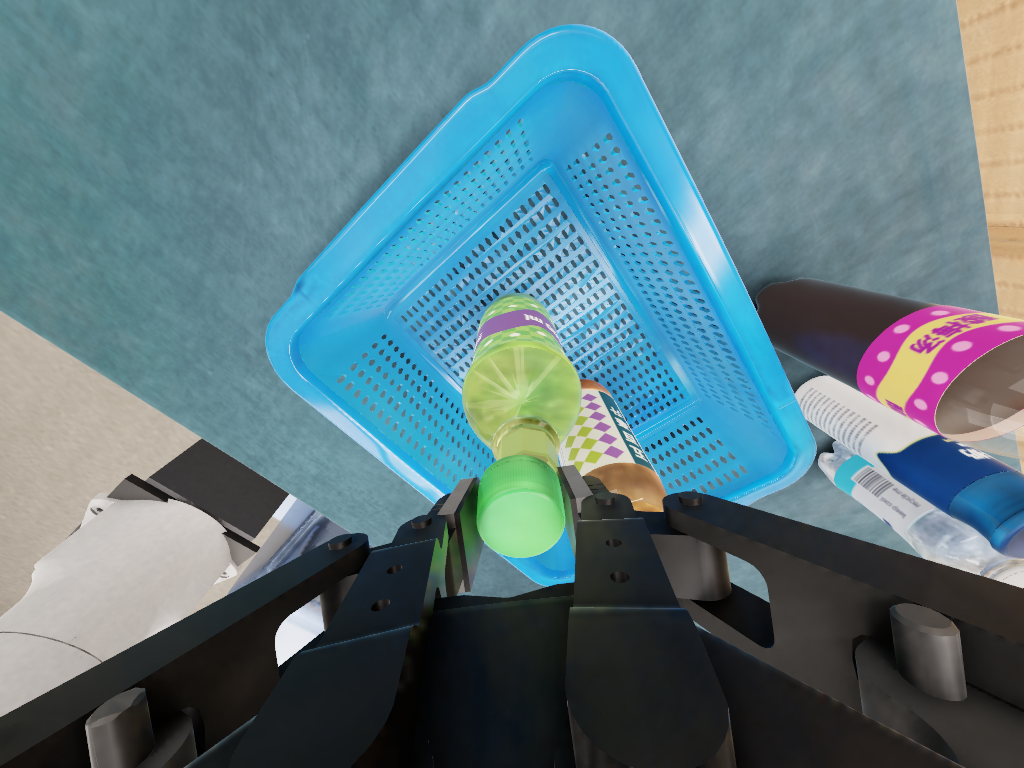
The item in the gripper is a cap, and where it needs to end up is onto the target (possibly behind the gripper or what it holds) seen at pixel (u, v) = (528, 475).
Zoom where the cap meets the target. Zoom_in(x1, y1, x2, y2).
zoom_in(440, 430, 590, 580)
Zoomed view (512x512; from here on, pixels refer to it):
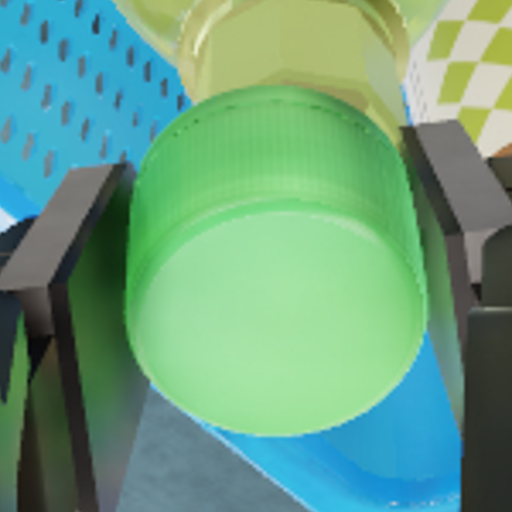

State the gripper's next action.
Tilt the cap's tail end 8° further from the camera, pivoting on its leading end. Shift the cap 3.8 mm to the right. Then slide it straight on.

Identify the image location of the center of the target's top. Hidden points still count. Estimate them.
(302, 155)

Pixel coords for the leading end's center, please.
(271, 204)

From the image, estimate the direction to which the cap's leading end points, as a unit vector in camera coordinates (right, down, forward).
[-0.01, -0.32, 0.95]

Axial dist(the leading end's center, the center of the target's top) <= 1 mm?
no

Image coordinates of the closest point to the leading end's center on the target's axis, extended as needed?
(305, 197)

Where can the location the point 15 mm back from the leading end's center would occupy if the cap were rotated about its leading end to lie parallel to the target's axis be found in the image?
(276, 317)

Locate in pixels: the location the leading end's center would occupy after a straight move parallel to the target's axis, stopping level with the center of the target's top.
(269, 162)
